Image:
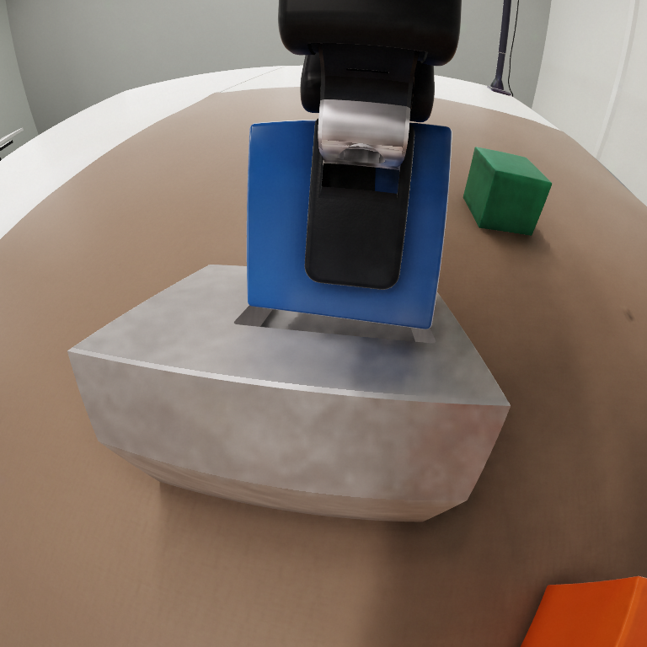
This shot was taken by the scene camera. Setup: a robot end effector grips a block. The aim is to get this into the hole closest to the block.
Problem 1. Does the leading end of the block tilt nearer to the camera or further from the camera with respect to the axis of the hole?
Nearer
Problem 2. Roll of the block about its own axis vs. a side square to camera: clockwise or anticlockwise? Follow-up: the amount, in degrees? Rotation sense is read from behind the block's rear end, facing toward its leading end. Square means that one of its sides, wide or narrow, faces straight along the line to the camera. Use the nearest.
Clockwise, 9 degrees
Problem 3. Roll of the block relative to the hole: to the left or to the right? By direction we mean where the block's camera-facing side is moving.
Left
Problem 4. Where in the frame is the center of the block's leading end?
(350, 293)
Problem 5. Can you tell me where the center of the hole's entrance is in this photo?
(339, 300)
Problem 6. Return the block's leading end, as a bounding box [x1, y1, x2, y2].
[245, 271, 431, 332]
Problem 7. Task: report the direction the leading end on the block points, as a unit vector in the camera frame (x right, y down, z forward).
[-0.05, 0.93, 0.36]
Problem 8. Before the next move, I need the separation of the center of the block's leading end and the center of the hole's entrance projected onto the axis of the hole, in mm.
2.7 mm
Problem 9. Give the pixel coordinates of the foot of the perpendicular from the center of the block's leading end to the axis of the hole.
(340, 292)
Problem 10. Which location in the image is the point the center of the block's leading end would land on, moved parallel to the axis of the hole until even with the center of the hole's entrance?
(349, 301)
